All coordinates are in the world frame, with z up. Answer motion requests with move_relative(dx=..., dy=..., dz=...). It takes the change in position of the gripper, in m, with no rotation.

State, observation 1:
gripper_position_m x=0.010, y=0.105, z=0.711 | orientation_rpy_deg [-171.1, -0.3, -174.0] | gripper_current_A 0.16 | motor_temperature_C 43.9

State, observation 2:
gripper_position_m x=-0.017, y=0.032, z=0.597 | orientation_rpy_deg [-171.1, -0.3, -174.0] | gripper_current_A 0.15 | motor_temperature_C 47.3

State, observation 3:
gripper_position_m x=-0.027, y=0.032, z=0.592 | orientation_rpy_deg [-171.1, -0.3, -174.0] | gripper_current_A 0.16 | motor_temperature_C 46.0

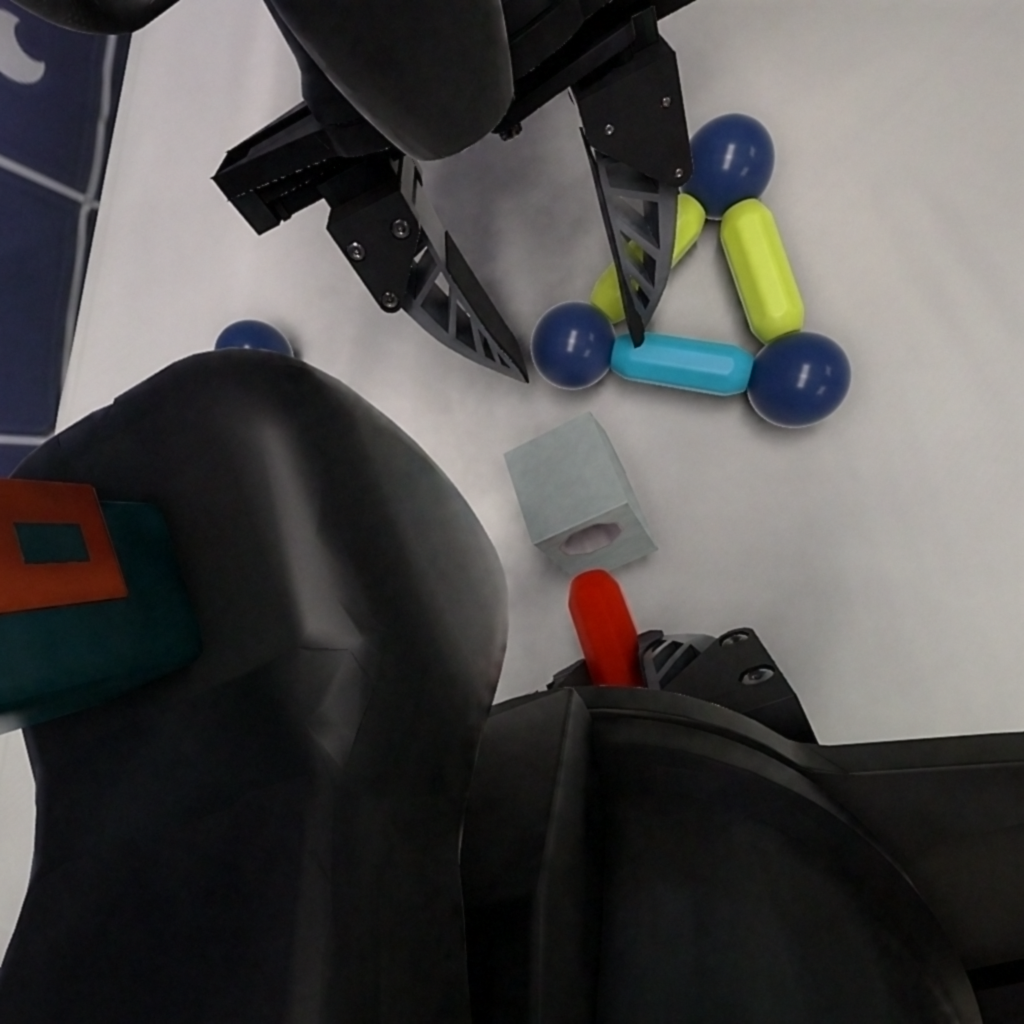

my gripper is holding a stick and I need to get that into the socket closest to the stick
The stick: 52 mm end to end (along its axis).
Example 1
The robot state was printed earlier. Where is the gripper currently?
x=-0.027, y=0.032, z=0.592
